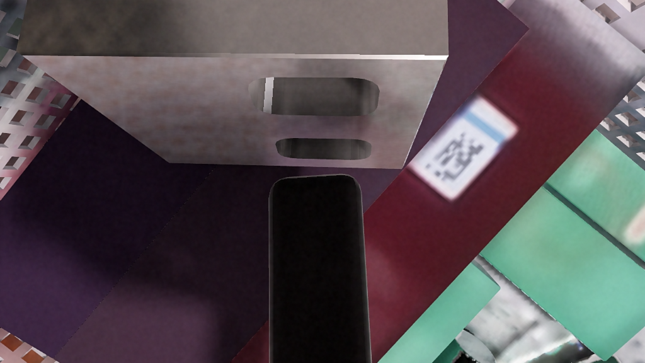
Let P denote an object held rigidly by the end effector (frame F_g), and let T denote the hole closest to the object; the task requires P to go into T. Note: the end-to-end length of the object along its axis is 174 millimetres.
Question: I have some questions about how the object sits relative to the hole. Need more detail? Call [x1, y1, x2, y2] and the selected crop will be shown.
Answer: [130, 43, 450, 363]
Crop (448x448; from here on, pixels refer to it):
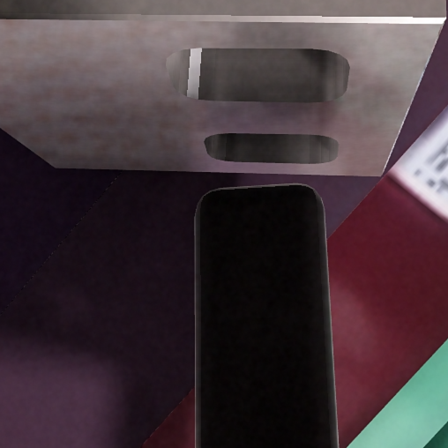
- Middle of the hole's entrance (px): (270, 149)
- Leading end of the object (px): (258, 194)
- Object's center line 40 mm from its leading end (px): (266, 420)
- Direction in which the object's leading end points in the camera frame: [-0.04, -0.93, 0.38]
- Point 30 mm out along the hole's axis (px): (263, 315)
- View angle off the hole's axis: 72°
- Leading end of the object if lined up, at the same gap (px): (269, 189)
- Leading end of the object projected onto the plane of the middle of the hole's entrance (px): (260, 155)
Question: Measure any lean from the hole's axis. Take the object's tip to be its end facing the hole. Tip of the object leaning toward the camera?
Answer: No
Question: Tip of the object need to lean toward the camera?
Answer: Yes
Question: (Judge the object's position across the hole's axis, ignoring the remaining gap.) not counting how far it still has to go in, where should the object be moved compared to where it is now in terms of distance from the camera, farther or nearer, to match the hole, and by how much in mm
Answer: nearer, 4 mm
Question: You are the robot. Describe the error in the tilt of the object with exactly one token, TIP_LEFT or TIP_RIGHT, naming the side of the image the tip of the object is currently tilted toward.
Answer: TIP_LEFT
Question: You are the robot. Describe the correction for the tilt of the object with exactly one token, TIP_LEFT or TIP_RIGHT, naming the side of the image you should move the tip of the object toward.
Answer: TIP_RIGHT
